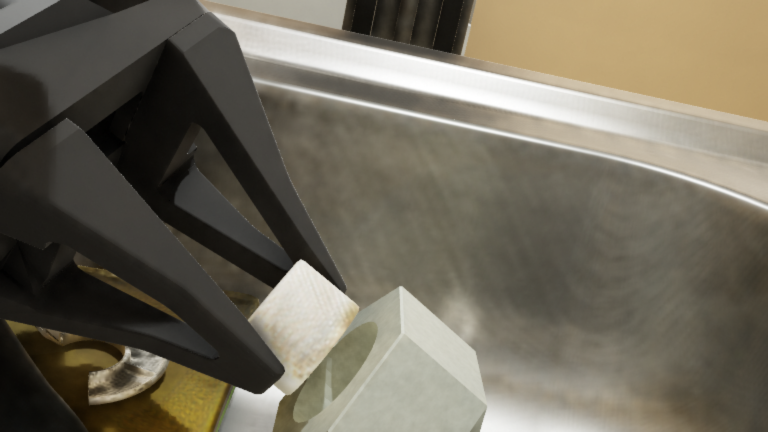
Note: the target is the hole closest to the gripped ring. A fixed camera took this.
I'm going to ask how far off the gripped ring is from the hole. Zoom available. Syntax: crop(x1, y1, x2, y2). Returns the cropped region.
crop(210, 212, 430, 432)
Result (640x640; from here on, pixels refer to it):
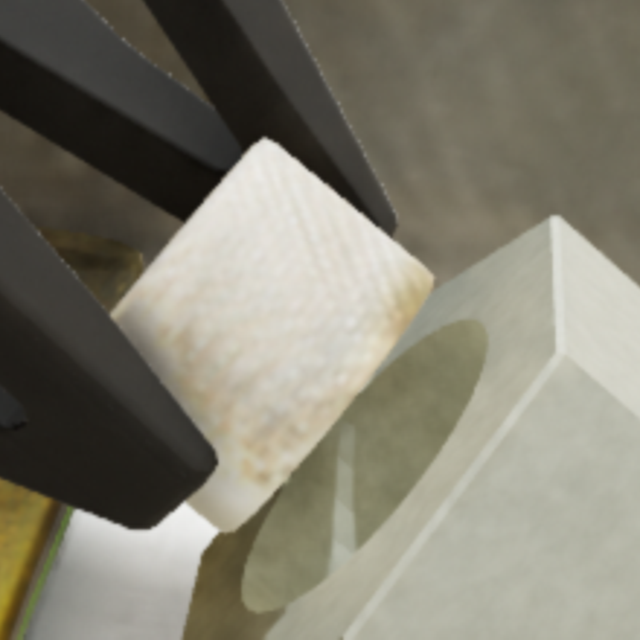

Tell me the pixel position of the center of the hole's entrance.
[363, 461]

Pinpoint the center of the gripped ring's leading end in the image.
[332, 405]

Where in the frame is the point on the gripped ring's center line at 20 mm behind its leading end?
[160, 262]

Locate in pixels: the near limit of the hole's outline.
[405, 498]

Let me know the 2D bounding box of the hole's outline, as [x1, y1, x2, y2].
[241, 319, 487, 612]

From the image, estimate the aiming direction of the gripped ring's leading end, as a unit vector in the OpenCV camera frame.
[0.77, 0.64, 0.03]

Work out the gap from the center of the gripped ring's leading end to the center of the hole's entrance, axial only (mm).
5.0 mm

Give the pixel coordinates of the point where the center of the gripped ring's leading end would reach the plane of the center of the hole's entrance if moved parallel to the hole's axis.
[373, 439]

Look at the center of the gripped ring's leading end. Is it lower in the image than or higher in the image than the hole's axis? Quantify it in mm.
Higher, 2.0 mm

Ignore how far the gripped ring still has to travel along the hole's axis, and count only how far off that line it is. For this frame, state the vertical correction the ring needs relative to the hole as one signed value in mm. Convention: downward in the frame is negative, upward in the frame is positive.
-2.0 mm

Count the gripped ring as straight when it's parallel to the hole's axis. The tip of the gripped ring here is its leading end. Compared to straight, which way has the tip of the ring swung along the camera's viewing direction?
Toward the camera

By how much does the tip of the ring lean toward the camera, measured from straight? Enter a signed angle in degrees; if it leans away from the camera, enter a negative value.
11°
